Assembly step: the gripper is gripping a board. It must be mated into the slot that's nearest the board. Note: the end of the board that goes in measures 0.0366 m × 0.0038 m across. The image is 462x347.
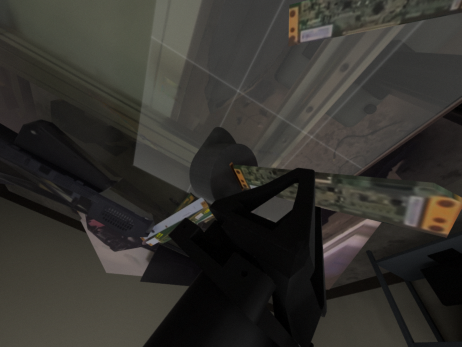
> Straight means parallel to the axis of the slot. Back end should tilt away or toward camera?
toward
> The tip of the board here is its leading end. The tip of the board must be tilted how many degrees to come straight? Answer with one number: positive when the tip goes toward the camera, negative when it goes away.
-2°
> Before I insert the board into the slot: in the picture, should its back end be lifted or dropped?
Dropped
